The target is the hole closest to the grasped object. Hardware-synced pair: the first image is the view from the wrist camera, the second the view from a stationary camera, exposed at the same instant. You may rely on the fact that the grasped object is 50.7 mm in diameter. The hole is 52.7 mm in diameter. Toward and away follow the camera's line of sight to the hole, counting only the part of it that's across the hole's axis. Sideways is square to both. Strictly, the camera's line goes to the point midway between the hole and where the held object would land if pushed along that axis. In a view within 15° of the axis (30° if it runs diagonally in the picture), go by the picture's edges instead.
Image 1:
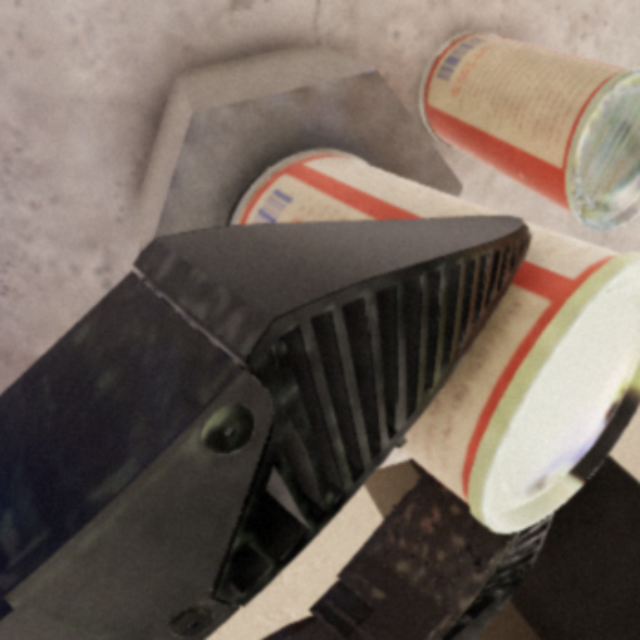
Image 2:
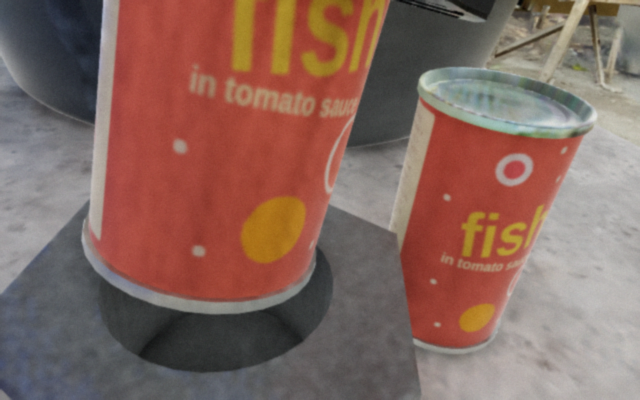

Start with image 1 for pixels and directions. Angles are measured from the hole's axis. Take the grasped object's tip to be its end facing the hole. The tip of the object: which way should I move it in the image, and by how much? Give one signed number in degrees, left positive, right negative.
-13°

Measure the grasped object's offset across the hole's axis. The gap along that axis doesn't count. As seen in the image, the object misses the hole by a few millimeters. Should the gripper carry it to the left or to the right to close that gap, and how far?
To the right, 1 mm

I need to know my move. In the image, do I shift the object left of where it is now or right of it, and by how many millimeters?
Right of it, 1 mm

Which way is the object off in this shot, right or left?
It's off to the left.

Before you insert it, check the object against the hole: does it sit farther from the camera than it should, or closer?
Closer

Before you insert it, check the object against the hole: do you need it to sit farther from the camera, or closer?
Farther
